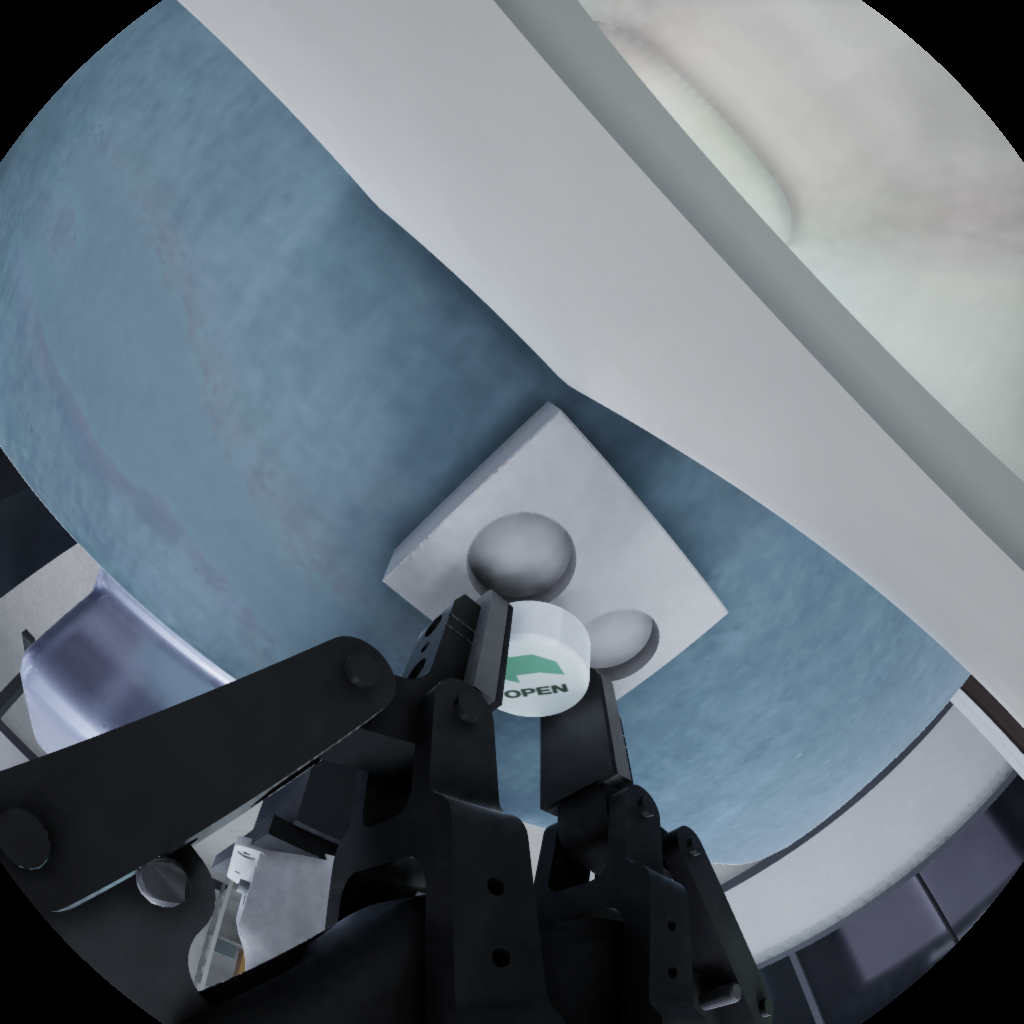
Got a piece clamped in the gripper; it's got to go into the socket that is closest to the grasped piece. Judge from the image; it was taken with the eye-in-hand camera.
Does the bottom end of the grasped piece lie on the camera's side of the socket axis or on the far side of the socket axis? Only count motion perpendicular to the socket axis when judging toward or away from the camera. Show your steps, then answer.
Leading end at [532, 645], socket at [522, 564]
Gap along the axis ≈ 26.5 mm
Pushed straight in, it lands at [523, 596]
Its miss has a component of 31.7 px away from the camera
Scale that way ≈ 2.64 px/mm
Offset = 31.7 / 2.64 = 12.0 mm
Answer: Far side
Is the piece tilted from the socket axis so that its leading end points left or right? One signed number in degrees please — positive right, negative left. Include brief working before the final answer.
Leading end at [532, 645]
10 mm back along its center line: [528, 671]
If it were straight, that would be at [537, 669]
The difference has a component of 8.4 px left
At about 3.84 px/mm, that's 8.4 / 3.84 = 2.2 mm
Its rear end leans asin(2.2 / 10) = 13° that way, so its leading end points right
Answer: +13
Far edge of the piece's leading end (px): [540, 683]
